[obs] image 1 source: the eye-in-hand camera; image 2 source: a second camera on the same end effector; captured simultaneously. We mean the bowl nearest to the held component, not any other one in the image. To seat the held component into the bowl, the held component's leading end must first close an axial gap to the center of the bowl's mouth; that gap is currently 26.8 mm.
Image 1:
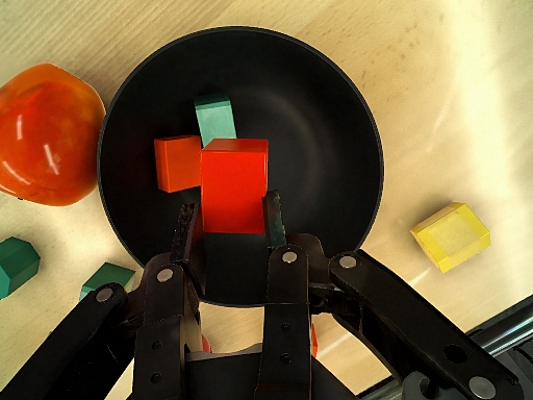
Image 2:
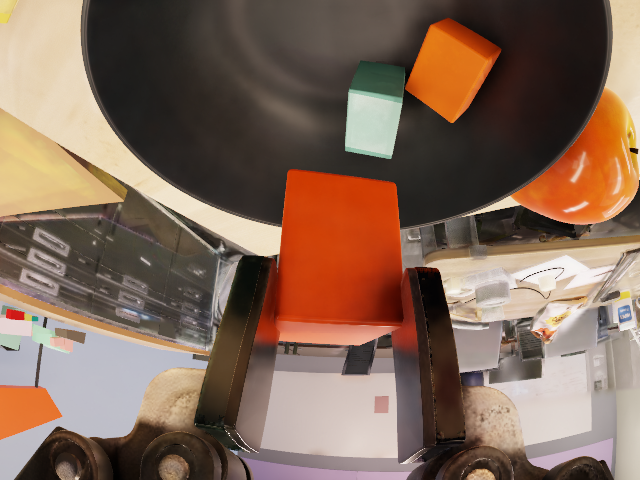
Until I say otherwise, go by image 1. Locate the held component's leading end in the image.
(240, 173)

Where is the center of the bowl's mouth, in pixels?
(239, 183)

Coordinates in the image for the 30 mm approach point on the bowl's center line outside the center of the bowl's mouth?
(234, 197)

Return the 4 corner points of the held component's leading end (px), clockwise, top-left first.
(213, 137), (268, 139), (266, 207), (214, 206)

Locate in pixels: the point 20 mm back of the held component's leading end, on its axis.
(237, 183)

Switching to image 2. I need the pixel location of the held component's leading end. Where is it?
(331, 209)

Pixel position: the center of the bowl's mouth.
(349, 116)

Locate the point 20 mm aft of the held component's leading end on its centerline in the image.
(329, 274)

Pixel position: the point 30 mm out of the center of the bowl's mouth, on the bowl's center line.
(350, 199)

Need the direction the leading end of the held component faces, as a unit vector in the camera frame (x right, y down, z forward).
[0.05, -0.91, 0.42]

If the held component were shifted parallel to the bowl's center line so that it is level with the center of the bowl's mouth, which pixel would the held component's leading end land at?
(333, 140)

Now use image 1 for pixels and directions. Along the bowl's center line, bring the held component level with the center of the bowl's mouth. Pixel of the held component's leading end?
(244, 163)

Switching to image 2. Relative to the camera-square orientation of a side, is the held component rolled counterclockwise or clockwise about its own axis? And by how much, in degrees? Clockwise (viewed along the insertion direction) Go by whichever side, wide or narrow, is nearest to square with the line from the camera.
9 deg clockwise

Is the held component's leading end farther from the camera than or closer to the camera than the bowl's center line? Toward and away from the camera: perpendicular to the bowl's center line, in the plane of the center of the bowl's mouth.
farther

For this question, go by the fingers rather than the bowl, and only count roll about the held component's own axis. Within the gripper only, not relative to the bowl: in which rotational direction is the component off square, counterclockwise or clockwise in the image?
Clockwise

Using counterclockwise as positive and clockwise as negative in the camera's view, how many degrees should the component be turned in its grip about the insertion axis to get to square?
+10°
